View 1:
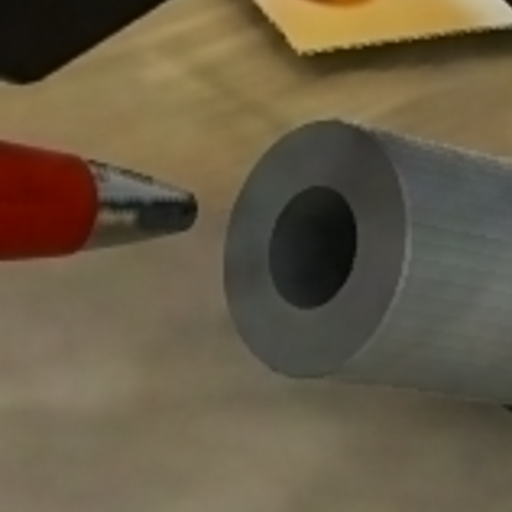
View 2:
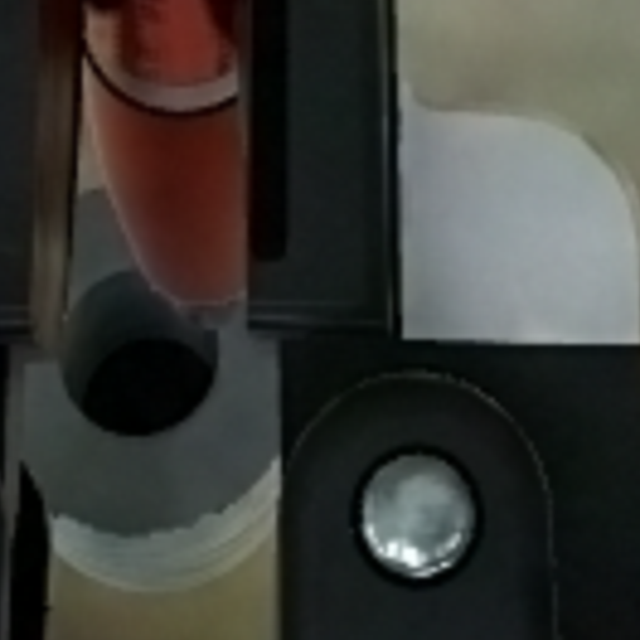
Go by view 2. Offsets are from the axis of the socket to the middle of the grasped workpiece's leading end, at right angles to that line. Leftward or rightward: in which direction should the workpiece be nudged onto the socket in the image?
Leftward
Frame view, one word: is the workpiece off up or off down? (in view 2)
up
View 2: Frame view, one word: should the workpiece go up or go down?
down
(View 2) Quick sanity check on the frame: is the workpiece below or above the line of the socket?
Above
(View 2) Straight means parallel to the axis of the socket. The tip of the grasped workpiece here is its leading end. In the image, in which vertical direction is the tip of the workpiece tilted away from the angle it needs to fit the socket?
Down
